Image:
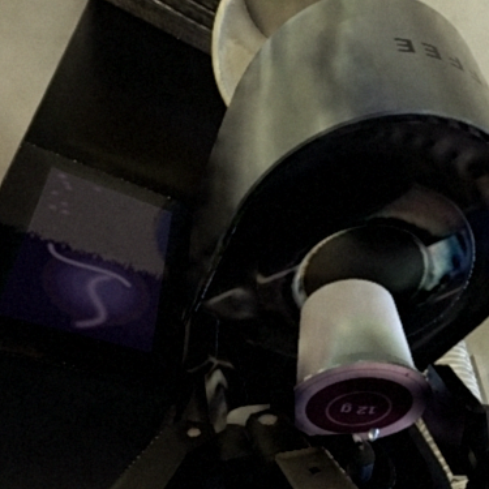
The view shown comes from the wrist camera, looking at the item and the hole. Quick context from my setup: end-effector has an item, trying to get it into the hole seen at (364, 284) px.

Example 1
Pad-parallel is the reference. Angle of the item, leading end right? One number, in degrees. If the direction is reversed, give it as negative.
-1

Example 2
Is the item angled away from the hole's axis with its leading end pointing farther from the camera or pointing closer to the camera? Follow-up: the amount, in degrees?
0 degrees

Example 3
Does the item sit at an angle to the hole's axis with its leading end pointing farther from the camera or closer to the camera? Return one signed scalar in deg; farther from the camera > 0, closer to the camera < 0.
0

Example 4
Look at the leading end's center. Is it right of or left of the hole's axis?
Left

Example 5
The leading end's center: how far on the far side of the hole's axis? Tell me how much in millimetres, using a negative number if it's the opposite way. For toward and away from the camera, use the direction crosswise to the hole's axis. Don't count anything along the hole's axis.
4.5

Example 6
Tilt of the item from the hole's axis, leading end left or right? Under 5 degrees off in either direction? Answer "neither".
neither

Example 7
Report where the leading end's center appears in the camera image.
x=347, y=313

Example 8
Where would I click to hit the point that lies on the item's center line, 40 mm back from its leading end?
x=357, y=397

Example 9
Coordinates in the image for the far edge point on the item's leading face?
x=352, y=342

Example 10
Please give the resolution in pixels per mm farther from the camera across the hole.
1.9

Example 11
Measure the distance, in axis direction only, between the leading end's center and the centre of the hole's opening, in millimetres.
9.4 mm

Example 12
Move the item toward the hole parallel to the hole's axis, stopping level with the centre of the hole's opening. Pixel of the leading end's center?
x=344, y=296

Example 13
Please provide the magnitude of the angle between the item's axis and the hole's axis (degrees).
1 degree
